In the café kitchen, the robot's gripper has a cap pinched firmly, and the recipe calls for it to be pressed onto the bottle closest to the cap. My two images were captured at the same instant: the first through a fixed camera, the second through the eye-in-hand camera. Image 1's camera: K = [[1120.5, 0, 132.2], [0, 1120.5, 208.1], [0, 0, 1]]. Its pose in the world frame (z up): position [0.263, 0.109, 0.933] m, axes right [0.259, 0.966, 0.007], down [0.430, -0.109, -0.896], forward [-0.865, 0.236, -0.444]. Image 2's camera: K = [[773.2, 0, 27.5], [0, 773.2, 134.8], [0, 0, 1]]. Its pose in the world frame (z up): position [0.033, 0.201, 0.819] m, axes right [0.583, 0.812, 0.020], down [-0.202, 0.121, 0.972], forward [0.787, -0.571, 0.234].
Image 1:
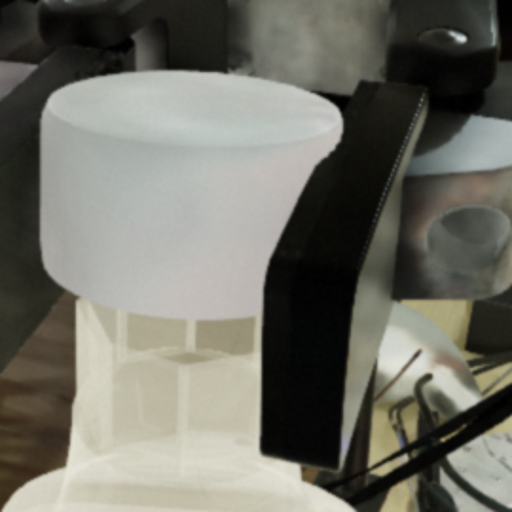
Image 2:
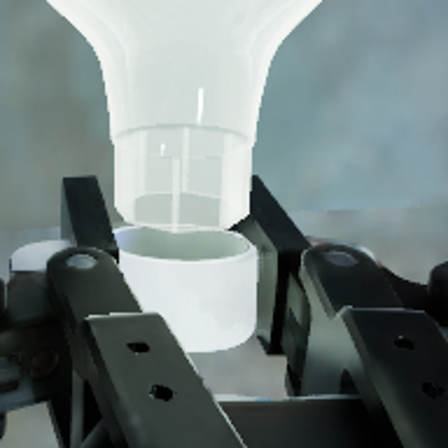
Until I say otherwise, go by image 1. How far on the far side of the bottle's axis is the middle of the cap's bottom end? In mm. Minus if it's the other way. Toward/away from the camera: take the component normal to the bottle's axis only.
-2.2
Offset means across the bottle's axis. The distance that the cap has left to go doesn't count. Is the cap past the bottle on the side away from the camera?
No
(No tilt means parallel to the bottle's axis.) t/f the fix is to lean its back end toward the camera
true
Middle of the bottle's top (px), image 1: x=189, y=307
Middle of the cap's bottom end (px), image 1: x=185, y=258
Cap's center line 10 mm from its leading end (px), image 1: x=190, y=167
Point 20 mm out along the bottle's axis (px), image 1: x=195, y=139
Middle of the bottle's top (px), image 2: x=180, y=209
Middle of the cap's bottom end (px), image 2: x=177, y=241
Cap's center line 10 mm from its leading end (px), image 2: x=176, y=291
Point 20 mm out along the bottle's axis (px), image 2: x=177, y=306
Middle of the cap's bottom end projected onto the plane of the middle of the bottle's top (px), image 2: x=178, y=205
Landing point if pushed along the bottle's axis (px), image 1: x=183, y=318
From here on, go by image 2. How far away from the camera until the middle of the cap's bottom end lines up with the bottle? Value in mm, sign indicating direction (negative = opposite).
-2.3
